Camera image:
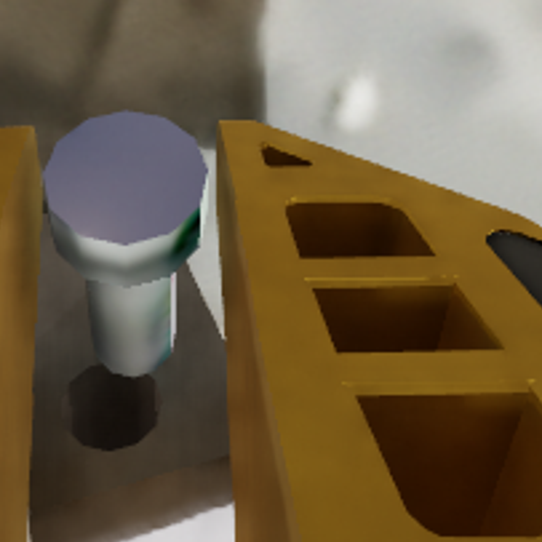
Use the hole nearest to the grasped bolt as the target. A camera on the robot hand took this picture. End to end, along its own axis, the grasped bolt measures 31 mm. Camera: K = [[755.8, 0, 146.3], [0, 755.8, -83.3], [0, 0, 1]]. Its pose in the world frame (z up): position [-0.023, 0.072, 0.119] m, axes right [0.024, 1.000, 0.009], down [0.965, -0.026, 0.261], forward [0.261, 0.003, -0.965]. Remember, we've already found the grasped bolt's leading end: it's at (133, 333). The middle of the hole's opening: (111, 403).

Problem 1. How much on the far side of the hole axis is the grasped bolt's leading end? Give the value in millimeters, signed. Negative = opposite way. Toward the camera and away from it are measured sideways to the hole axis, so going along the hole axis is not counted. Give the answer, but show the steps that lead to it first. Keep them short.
Leading end at (133, 333), hole at (111, 403)
Gap along the axis ≈ 5.0 mm
Pushed straight in, it lands at (134, 364)
Its miss has a component of 36.8 px away from the camera
Scale that way ≈ 6.67 px/mm
Offset = 36.8 / 6.67 = 5.5 mm
=> 5.5
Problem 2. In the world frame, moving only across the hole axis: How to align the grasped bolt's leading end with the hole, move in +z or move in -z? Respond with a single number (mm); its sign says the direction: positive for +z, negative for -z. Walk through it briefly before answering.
Move right ≈ -3.1 mm, along [0.00, 1.00, -0.05]
Move away from the camera ≈ -5.5 mm, along [0.00, -0.05, -1.00]
z: -3.1 × -0.05 + -5.5 × -1.0 = 5.7 mm
=> 5.7
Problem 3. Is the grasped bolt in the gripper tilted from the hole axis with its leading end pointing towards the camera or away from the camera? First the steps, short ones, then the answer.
If it were straight, the grasped bolt would be seen about 46° from end-on
It's seen about 30° from end-on
Its rear end leans 46 - 30 = 16° towards the camera, so its leading end points away from the camera
=> away
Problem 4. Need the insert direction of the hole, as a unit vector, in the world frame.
[1.00, 0.00, 0.00]
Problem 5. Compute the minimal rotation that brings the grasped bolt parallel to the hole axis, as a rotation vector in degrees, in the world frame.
[0, -16, 0]
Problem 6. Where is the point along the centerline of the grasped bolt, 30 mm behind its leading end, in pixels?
(126, 178)
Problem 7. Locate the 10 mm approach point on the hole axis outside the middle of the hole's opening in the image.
(108, 337)
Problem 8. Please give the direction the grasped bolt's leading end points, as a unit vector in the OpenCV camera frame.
[0.02, 0.85, 0.52]
